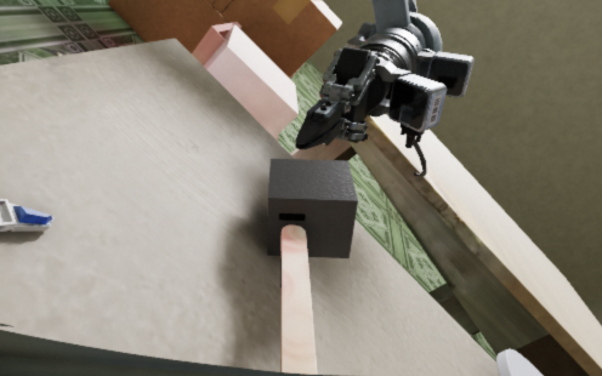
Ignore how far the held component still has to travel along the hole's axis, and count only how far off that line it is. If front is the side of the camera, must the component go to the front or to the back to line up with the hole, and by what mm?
To the front, 1.7 mm.

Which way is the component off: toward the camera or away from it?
Away from the camera, 1.7 mm.

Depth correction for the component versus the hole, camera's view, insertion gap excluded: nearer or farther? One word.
nearer

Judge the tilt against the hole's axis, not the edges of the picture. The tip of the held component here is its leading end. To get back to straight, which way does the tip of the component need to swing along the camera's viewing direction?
Toward the camera

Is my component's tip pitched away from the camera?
Yes.

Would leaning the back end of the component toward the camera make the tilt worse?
Yes
